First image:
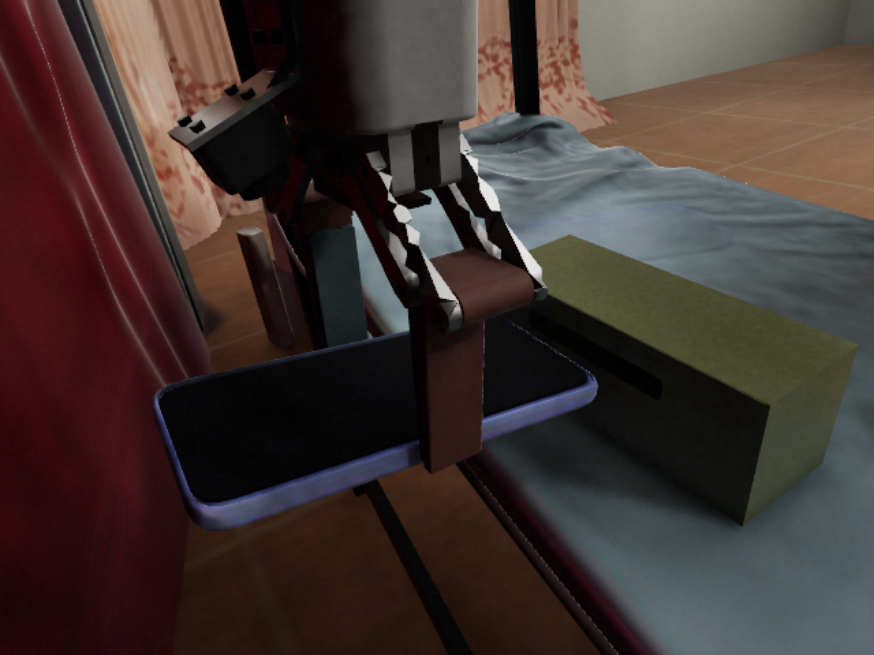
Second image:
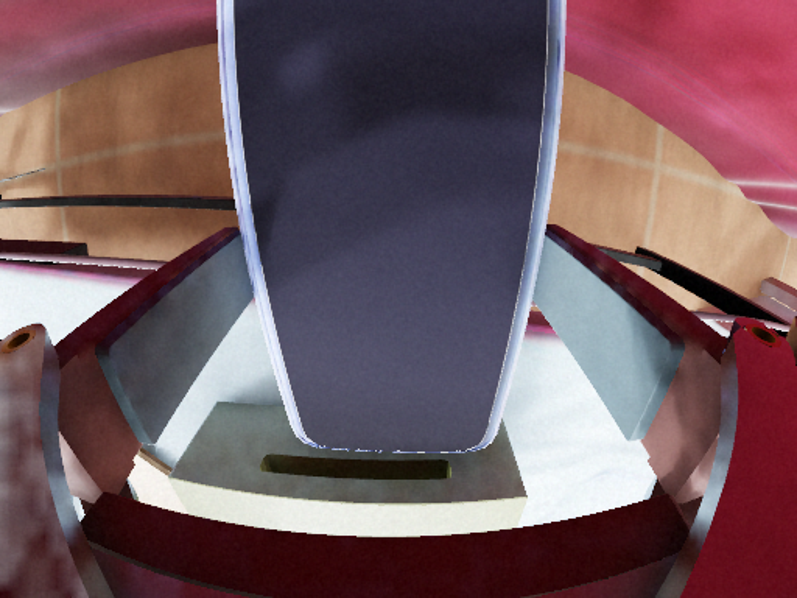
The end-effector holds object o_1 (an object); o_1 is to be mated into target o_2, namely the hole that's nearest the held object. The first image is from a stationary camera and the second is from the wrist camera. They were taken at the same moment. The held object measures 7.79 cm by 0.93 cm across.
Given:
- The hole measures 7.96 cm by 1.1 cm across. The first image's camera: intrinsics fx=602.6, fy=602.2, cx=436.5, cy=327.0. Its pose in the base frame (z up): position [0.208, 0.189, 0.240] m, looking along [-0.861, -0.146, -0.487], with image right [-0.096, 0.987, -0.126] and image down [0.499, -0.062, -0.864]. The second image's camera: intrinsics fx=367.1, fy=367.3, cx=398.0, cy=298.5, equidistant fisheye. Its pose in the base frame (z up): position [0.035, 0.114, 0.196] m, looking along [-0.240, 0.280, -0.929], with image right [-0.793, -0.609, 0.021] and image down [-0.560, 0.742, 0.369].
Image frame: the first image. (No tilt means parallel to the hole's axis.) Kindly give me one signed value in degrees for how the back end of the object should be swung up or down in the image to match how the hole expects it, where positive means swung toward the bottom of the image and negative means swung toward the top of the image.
+8°
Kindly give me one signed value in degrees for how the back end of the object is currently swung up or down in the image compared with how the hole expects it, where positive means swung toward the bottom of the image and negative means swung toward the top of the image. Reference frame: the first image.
-8°
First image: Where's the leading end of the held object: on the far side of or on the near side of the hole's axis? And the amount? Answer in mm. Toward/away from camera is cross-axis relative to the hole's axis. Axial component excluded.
Far side, 15.3 mm
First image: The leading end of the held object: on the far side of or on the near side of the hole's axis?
Far side
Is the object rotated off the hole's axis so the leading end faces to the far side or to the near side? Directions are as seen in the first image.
Far side
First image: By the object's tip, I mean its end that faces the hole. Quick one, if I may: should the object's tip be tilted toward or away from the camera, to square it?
Toward
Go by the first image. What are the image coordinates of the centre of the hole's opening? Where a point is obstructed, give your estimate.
[587, 349]
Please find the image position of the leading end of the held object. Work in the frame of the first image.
[545, 350]
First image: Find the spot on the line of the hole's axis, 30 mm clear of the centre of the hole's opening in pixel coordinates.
[535, 376]
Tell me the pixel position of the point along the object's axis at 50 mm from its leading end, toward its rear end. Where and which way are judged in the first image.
[454, 375]
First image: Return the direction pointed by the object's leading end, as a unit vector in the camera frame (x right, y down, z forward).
[0.85, -0.19, 0.50]
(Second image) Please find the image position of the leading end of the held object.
[394, 445]
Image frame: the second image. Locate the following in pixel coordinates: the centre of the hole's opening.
[353, 468]
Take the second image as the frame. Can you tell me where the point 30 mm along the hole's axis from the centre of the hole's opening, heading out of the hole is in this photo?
[345, 413]
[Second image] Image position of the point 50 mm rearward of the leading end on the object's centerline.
[392, 351]
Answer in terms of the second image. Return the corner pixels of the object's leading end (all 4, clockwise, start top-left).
[315, 433], [475, 437], [477, 454], [311, 449]
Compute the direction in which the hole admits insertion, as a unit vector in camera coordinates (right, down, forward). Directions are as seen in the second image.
[0.02, 0.93, 0.37]
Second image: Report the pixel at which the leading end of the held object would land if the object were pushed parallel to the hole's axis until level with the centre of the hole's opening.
[394, 462]
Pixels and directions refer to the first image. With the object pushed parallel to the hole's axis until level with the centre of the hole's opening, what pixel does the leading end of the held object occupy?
[561, 342]
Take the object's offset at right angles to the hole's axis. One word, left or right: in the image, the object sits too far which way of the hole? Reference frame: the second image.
right
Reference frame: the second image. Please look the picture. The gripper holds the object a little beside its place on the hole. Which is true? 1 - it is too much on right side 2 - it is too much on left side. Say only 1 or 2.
1
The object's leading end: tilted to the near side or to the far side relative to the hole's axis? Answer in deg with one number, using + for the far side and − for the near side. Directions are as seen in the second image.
11
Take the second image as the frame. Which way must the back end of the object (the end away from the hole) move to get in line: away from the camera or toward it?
Away from the camera
